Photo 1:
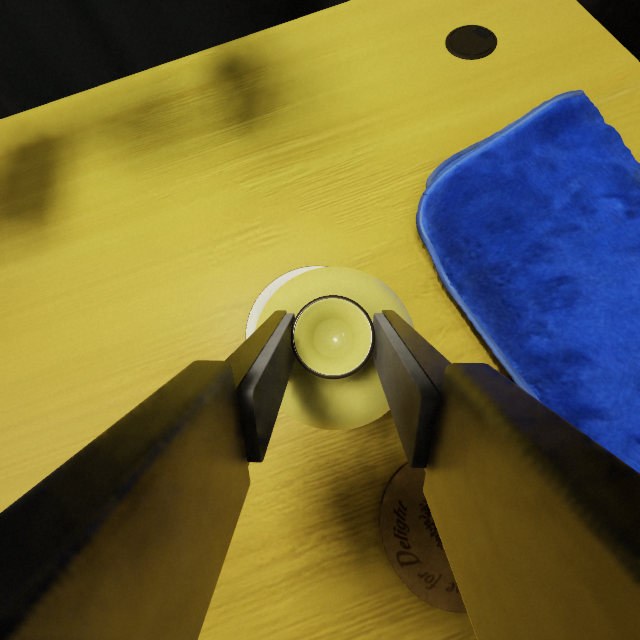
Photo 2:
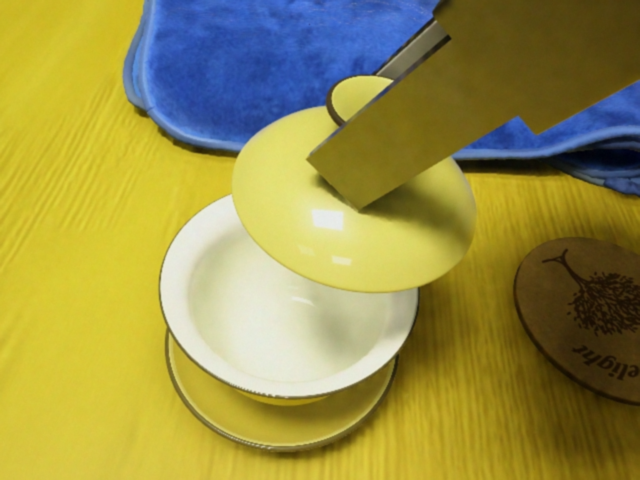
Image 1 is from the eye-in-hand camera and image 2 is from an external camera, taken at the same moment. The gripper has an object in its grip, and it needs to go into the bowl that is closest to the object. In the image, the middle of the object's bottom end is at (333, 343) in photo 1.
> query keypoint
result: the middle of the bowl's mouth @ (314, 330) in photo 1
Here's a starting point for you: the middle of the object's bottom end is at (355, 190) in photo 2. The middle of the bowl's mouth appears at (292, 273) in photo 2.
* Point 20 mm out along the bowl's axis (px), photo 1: (311, 323)
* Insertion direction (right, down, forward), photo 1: [0.08, 0.23, 0.97]
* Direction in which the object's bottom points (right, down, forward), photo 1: [0.06, 0.18, 0.98]
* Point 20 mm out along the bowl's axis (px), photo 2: (296, 237)
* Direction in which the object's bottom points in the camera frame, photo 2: [-0.15, 0.63, 0.77]
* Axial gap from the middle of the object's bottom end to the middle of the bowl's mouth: 36.7 mm
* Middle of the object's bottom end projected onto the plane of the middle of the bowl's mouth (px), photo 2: (341, 262)
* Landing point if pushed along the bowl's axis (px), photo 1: (334, 351)
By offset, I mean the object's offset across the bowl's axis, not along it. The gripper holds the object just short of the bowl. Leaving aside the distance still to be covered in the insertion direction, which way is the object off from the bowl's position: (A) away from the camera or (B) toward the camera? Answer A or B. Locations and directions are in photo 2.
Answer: A
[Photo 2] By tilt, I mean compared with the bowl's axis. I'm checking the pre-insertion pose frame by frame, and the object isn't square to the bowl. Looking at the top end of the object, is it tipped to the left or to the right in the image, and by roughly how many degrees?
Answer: To the right, about 3°
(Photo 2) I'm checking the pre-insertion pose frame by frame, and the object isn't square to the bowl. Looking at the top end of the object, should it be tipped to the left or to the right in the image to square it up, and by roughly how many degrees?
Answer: To the left, about 3°
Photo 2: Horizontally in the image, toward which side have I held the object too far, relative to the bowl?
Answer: The right.
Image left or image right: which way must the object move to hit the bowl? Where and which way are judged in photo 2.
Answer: Image left
